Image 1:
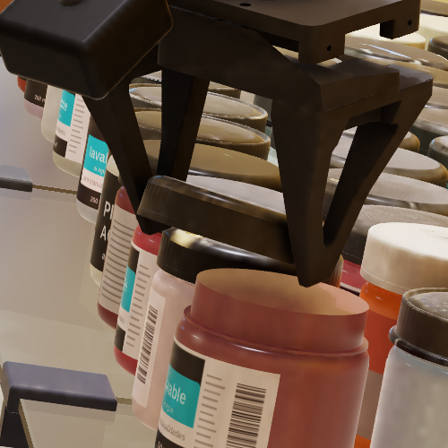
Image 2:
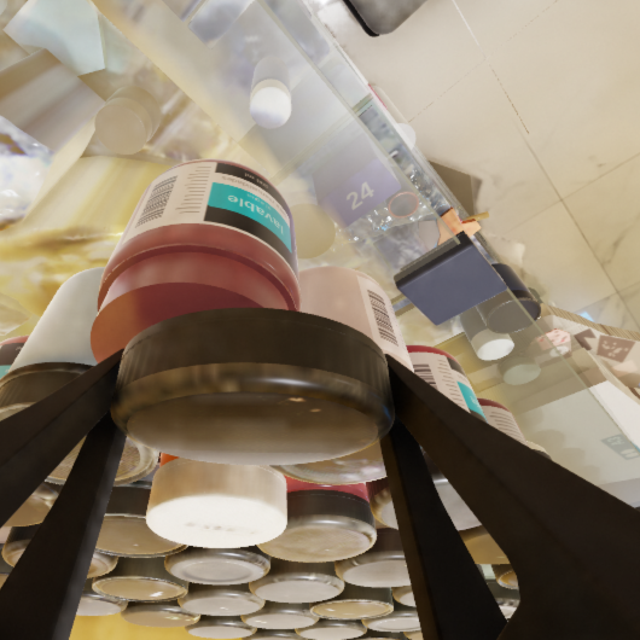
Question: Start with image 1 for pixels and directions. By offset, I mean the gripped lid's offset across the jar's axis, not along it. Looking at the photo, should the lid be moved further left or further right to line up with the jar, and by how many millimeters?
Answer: Further right, 20.6 mm
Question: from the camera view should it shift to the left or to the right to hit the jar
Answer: to the right
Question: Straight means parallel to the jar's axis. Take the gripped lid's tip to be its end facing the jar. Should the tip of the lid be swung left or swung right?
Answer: It should be swung right.
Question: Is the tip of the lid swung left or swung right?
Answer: It's swung left.
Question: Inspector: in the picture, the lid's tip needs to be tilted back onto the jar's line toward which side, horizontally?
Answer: Right
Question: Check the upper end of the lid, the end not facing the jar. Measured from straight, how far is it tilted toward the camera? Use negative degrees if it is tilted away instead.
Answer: -9.8°
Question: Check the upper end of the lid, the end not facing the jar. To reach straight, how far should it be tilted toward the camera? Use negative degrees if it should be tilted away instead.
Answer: 9.8°
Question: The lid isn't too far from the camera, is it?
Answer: Yes, it is.
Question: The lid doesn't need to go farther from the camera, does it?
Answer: No, it doesn't.
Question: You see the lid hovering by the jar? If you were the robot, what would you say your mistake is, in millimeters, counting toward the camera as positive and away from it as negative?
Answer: -4.4 mm
